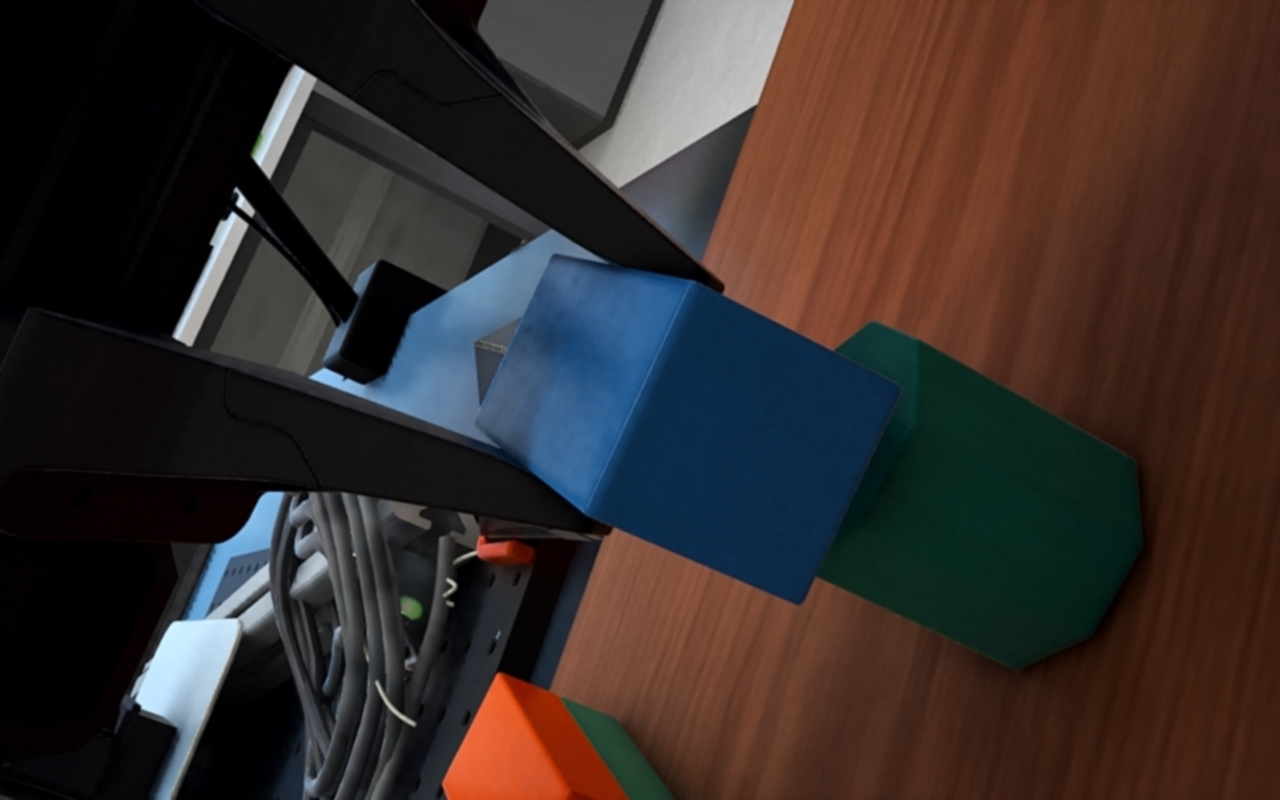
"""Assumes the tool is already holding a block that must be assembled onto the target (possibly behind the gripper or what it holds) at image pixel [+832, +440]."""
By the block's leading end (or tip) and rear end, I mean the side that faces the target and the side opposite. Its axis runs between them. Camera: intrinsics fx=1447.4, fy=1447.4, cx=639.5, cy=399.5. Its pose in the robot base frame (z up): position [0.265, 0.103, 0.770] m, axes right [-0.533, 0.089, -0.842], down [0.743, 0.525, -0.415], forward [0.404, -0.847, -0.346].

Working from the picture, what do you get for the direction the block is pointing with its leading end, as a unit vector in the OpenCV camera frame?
[0.85, 0.40, 0.35]

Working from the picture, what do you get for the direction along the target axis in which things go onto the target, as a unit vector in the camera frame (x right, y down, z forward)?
[0.84, 0.42, 0.35]

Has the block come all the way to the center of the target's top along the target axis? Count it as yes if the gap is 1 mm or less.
No

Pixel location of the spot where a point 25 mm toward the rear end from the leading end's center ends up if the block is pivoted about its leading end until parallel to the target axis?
(595, 372)

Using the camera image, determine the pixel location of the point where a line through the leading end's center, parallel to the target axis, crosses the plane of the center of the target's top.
(823, 485)

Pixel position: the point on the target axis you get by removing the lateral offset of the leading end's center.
(764, 405)

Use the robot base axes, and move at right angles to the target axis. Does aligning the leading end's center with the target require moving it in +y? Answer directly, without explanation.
No

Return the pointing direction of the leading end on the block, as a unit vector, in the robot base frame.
[-0.02, -0.01, -1.00]

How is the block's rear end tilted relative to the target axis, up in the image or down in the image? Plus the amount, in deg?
Down, 1 degree

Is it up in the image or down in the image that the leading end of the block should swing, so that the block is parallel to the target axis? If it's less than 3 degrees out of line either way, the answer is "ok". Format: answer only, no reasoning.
ok

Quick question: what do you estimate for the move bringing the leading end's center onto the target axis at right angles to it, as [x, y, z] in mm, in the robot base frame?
[-4.0, -6.1, 0.0]

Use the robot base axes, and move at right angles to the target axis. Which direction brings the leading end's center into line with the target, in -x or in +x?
-x

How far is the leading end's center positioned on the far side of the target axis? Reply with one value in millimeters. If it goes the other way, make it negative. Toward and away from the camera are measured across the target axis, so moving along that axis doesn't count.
-3.9

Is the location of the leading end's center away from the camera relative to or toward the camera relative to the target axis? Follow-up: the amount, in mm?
Toward, 3.9 mm

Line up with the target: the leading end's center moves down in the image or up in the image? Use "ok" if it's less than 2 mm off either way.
Up

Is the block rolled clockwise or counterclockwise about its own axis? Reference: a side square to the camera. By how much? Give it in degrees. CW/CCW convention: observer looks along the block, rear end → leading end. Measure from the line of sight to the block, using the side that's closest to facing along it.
0 degrees

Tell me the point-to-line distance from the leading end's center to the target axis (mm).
7.3 mm
